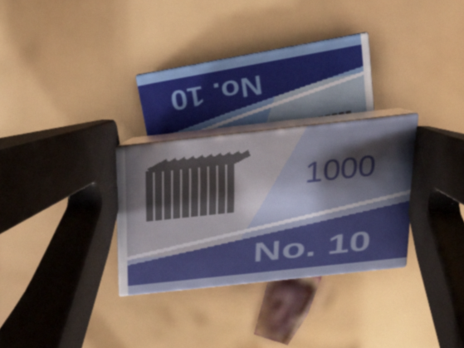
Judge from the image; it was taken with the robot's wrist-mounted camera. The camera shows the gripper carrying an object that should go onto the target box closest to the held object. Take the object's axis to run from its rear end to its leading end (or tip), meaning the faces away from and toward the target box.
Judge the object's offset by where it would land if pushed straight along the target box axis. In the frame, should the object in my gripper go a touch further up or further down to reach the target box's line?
up
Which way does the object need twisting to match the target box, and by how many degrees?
Counterclockwise, 3.9°
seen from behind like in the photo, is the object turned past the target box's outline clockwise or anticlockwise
clockwise
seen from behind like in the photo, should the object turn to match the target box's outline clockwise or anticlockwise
anticlockwise
